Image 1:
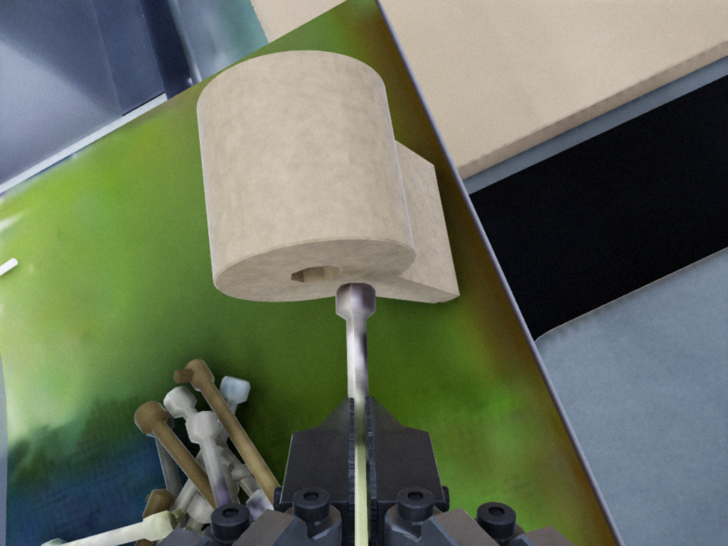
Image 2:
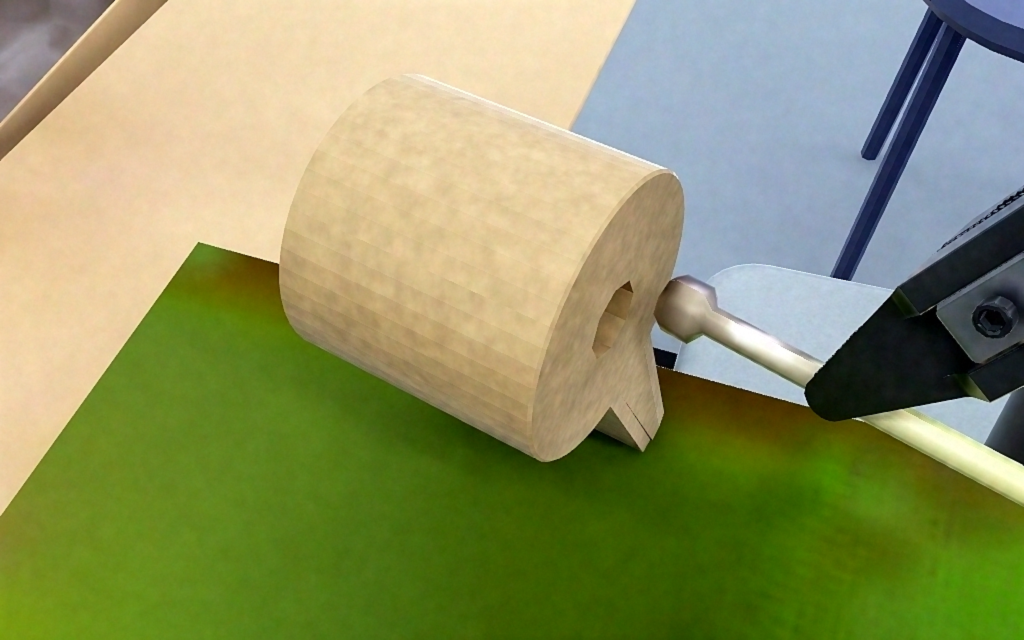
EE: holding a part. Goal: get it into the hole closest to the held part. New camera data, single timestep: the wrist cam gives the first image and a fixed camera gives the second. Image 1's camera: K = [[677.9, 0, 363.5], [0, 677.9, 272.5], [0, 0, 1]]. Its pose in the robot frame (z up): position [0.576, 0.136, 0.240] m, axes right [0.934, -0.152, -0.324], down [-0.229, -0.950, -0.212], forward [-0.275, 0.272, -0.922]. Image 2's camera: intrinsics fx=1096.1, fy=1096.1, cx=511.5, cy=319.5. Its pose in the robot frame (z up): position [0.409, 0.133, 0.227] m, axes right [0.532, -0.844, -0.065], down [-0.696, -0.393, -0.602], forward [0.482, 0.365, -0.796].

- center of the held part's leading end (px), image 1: (355, 286)
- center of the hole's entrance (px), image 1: (316, 274)
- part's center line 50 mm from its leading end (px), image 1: (361, 478)
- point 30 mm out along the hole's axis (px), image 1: (331, 382)
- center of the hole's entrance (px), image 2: (613, 320)
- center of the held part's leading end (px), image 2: (667, 298)
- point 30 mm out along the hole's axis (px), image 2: (771, 390)
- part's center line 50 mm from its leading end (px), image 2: (930, 436)
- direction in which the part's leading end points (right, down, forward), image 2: [-0.77, -0.45, 0.44]
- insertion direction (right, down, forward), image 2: [-0.84, -0.39, 0.37]
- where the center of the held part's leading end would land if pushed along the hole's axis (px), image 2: (639, 286)
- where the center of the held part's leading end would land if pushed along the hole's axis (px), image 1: (352, 267)
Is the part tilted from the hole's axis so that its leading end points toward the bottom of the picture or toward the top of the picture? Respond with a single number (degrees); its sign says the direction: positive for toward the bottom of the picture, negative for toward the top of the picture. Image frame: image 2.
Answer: -4
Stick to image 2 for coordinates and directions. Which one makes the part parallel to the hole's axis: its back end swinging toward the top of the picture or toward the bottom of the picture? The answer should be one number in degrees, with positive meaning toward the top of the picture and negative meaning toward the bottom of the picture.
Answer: 4
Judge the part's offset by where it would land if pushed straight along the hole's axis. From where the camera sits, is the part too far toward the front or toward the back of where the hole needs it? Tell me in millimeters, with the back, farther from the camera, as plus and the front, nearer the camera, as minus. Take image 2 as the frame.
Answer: +6.9 mm
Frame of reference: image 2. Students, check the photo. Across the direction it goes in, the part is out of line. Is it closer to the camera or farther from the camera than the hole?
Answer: Farther
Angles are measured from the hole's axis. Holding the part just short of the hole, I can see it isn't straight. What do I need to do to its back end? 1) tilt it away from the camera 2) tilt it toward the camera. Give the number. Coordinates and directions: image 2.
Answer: 1
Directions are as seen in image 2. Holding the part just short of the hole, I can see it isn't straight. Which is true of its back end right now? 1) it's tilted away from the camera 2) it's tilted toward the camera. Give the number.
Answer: 2
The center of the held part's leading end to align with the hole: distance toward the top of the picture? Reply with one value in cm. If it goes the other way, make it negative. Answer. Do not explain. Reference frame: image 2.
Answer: -0.74
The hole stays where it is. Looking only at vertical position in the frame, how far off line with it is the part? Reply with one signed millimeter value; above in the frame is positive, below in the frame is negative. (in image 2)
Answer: +7.4 mm
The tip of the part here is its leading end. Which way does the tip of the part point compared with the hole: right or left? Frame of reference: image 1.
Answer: Right
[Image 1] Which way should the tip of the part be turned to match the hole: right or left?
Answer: Left
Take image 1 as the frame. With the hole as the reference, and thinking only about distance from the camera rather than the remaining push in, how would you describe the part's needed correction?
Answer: Further from the camera
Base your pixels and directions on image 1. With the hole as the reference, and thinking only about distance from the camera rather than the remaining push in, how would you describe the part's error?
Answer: Closer to the camera than the target
